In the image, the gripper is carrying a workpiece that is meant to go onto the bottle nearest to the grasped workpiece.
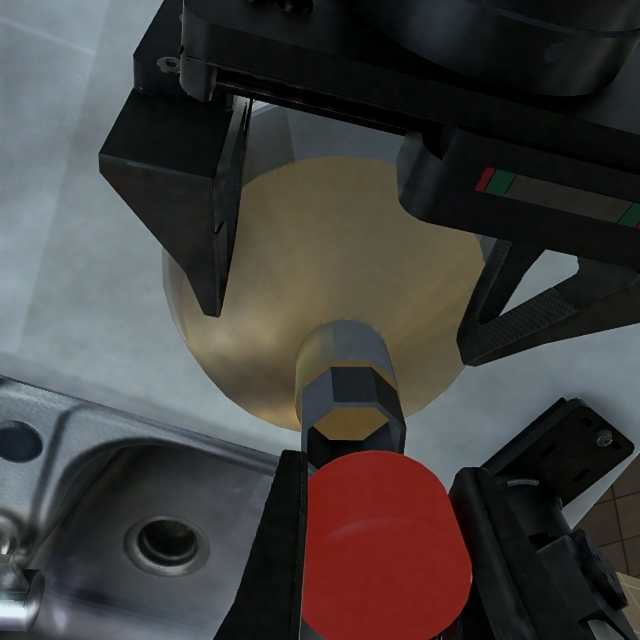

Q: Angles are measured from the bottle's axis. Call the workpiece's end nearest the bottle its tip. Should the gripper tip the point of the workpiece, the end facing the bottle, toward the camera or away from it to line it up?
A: Toward the camera

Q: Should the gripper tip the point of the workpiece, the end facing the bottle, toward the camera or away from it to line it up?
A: Toward the camera

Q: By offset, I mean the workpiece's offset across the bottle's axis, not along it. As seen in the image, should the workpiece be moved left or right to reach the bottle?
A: Left

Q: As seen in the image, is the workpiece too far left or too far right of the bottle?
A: Too far right
